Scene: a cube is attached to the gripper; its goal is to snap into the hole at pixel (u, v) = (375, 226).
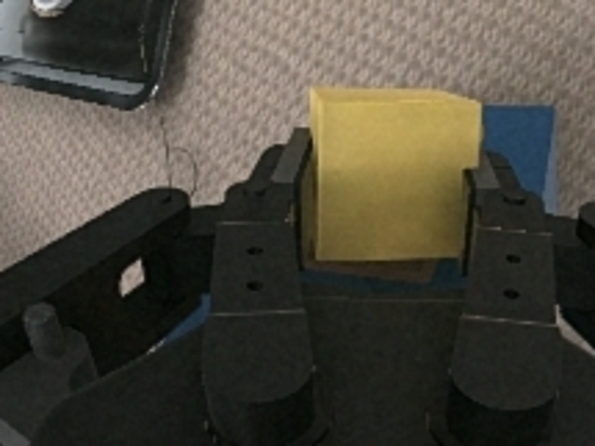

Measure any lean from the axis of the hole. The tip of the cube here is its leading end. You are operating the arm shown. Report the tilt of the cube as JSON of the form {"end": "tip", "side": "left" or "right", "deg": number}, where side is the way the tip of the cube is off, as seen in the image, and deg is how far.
{"end": "tip", "side": "left", "deg": 11}
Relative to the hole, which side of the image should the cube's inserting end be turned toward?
Right
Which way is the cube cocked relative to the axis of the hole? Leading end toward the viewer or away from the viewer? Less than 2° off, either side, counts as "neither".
Toward
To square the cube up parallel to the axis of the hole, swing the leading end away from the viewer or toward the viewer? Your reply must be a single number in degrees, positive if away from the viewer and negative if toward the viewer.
18
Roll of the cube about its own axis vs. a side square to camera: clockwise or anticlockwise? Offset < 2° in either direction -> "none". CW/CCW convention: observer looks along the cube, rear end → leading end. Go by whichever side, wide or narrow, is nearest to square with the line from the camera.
Anticlockwise
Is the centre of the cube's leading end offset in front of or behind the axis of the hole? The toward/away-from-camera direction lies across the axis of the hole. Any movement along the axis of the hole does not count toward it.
In front
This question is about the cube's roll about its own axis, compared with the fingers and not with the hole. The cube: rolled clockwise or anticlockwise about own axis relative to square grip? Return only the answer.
Anticlockwise
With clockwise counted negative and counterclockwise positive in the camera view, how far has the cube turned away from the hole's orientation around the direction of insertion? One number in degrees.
+29°
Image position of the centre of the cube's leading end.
(383, 236)
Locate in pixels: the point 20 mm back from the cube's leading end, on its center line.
(385, 158)
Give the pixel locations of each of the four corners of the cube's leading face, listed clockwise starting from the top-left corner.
(307, 216), (433, 214), (473, 257), (316, 262)
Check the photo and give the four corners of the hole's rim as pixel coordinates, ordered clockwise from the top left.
(341, 189), (450, 195), (419, 273), (293, 258)
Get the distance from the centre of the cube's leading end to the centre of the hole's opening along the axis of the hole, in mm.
12.0
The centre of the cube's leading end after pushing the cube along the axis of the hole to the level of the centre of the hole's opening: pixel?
(389, 271)
